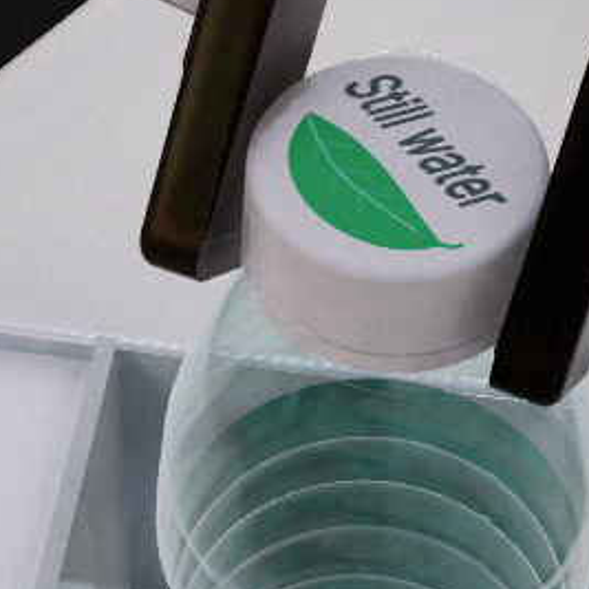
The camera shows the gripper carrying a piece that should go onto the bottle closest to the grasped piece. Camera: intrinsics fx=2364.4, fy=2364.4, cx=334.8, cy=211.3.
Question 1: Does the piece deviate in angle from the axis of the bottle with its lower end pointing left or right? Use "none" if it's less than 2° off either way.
none
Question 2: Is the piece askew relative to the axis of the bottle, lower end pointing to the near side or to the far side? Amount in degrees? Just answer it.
Near side, 1°
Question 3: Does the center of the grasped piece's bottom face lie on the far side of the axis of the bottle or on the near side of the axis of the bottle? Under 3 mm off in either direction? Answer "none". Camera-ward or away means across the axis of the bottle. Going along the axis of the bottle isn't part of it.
Near side
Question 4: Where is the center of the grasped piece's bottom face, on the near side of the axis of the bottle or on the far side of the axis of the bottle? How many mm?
Near side, 22.2 mm
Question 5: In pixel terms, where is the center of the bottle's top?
(410, 122)
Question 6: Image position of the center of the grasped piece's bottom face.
(392, 254)
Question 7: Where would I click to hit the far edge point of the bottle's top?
(416, 43)
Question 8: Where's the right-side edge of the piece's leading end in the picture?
(543, 266)
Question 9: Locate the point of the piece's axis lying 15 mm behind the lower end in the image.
(398, 161)
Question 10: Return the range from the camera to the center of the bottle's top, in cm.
27.3 cm
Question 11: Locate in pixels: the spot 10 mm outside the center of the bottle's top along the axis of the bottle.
(415, 62)
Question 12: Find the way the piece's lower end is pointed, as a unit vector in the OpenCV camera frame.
[-0.03, 0.66, 0.75]
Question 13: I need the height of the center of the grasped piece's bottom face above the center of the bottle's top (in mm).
2.7 mm
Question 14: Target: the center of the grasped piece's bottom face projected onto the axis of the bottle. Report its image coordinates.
(411, 107)
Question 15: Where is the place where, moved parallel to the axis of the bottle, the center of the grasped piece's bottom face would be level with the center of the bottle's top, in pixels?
(390, 270)
